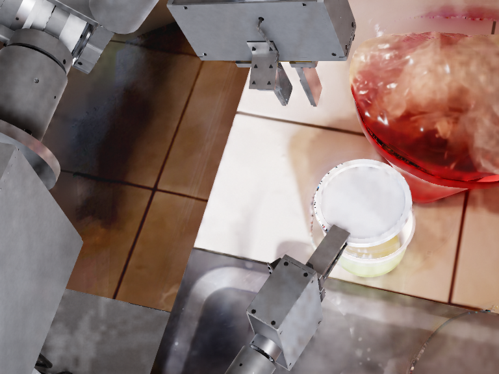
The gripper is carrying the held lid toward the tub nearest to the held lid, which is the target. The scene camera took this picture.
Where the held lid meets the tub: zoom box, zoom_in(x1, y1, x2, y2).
zoom_in(260, 130, 430, 300)
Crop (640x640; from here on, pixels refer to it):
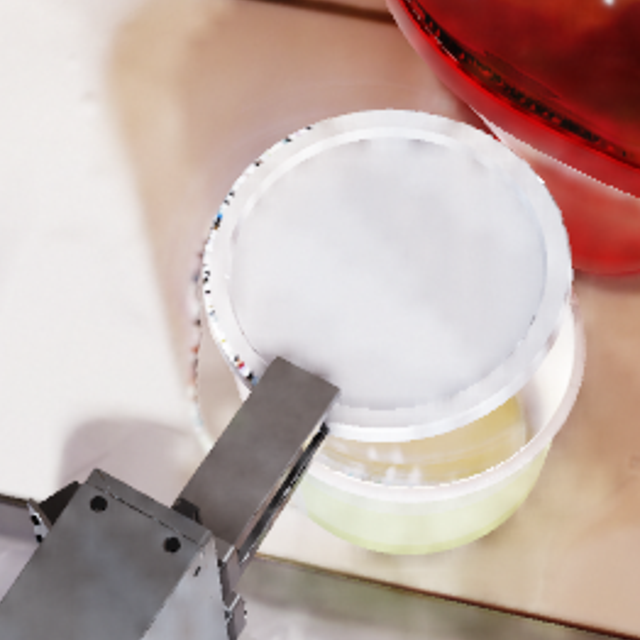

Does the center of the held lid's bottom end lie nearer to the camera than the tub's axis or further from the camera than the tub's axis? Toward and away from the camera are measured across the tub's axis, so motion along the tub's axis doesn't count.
further

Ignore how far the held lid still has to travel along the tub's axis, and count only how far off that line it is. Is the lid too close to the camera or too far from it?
Too far

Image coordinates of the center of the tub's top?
(405, 338)

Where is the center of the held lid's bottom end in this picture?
(386, 276)

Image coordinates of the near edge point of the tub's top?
(407, 500)

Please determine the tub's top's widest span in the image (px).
356 px

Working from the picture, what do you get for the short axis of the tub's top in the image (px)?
310 px

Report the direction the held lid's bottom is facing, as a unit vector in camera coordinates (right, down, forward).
[0.13, 0.49, 0.86]

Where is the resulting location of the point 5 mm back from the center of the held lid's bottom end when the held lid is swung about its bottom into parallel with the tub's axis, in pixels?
(386, 269)

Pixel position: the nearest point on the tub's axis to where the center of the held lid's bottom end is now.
(405, 315)

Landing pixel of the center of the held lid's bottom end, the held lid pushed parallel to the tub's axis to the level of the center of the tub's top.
(386, 298)

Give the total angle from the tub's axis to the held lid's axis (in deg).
1°
